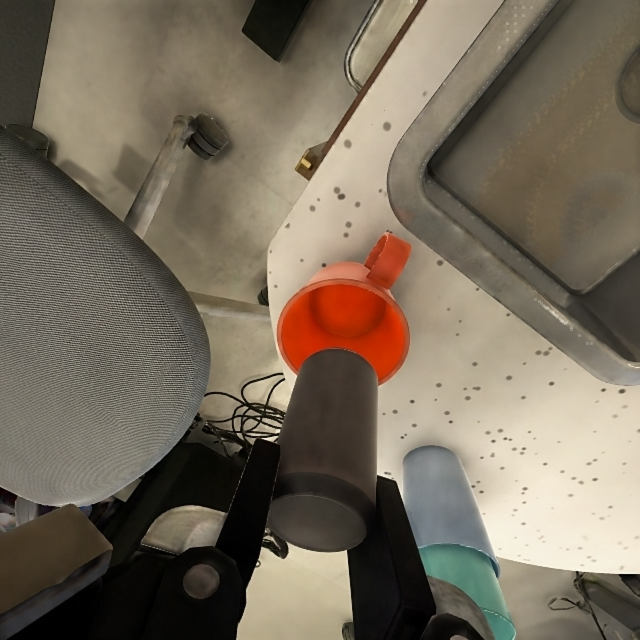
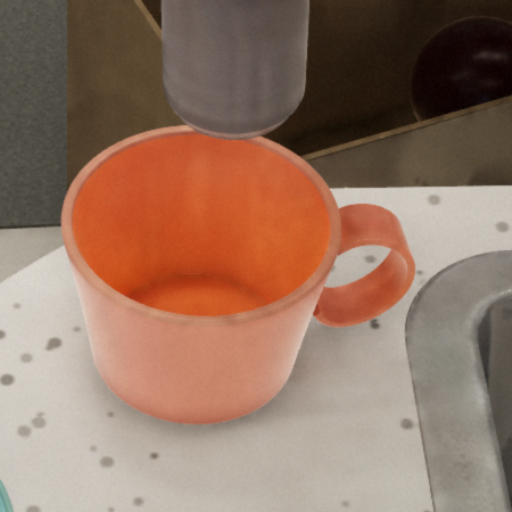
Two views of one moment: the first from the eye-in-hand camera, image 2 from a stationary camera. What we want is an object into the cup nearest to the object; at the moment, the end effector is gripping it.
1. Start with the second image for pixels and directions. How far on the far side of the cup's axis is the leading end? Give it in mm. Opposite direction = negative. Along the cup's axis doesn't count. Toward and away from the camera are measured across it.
2.9
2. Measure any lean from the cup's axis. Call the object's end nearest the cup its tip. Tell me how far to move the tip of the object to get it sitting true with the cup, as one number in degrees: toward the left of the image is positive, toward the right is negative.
3°
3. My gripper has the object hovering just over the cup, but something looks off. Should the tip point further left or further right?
Further left.
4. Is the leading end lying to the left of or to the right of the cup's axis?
right
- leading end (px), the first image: [338, 374]
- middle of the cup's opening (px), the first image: [341, 341]
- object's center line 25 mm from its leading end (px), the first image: [330, 428]
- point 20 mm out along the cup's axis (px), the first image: [337, 368]
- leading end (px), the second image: [233, 98]
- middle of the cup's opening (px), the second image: [201, 218]
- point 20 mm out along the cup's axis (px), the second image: [205, 148]
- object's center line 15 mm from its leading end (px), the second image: [234, 40]
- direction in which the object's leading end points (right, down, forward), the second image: [0.03, 0.66, 0.75]
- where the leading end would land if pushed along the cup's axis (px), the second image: [225, 210]
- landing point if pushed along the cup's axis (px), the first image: [344, 330]
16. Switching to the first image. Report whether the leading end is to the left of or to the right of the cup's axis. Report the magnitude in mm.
right, 0.6 mm
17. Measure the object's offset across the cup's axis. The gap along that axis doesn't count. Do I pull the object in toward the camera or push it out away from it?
Push it out away from the camera, 5.6 mm.
